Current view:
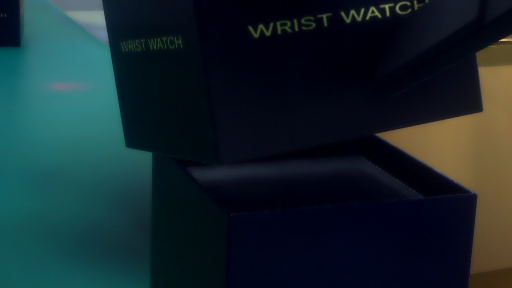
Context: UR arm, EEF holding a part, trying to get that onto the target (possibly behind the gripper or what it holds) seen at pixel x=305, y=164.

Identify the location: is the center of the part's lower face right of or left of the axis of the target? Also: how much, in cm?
Left, 0.5 cm

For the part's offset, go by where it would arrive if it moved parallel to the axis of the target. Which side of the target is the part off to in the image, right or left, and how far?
Left, 5 mm

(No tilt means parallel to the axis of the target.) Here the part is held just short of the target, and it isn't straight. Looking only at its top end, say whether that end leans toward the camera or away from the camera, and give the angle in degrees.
Away from the camera, 8.4°

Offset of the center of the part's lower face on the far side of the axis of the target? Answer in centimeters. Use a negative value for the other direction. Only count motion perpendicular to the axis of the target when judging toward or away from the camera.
-1.2

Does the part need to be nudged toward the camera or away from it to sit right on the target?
Away from it

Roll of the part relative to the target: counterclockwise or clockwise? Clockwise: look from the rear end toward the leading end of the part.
Counterclockwise

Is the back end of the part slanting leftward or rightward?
It slants leftward.

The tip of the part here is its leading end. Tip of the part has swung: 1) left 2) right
2

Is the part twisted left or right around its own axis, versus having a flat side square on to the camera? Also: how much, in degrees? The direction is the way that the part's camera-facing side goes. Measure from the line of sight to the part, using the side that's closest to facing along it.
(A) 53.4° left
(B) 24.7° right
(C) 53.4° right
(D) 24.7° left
B

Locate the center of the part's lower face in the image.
(293, 131)

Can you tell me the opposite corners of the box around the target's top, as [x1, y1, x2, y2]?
[150, 125, 480, 216]

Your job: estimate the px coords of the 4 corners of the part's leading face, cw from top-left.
(125, 148), (348, 105), (485, 111), (219, 166)

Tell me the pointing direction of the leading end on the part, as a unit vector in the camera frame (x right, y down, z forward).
[0.15, 0.98, 0.12]

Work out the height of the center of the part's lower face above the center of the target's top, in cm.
1.5 cm

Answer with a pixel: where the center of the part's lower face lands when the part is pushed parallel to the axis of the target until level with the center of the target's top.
(291, 173)

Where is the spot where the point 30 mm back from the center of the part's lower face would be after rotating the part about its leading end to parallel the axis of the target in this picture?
(298, 43)

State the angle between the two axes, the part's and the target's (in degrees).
13.9°
